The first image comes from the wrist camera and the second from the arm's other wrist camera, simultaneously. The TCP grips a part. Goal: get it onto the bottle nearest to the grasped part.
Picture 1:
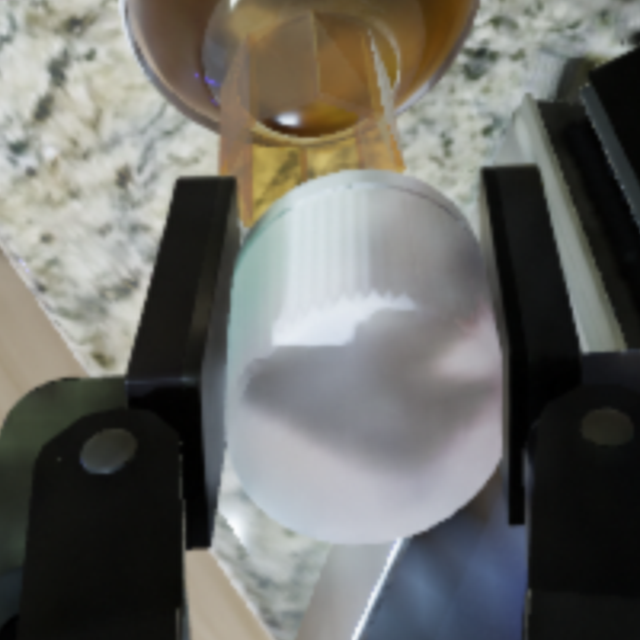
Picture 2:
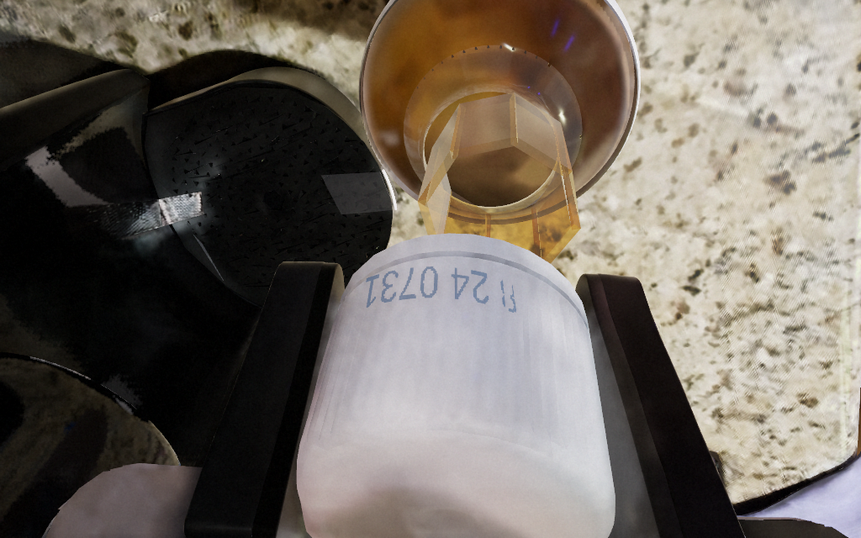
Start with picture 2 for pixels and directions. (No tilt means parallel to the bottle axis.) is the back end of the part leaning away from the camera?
yes

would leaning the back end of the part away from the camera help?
no

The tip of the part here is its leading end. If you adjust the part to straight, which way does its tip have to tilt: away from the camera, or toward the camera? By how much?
Away from the camera, 7 degrees

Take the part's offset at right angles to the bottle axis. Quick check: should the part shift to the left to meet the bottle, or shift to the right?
It should shift to the right.

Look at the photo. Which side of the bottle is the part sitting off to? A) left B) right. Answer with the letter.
A

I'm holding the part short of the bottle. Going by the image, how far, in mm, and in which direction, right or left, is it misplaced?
4.1 mm, left

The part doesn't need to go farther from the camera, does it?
No, it doesn't.

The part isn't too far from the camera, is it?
Yes, it is.
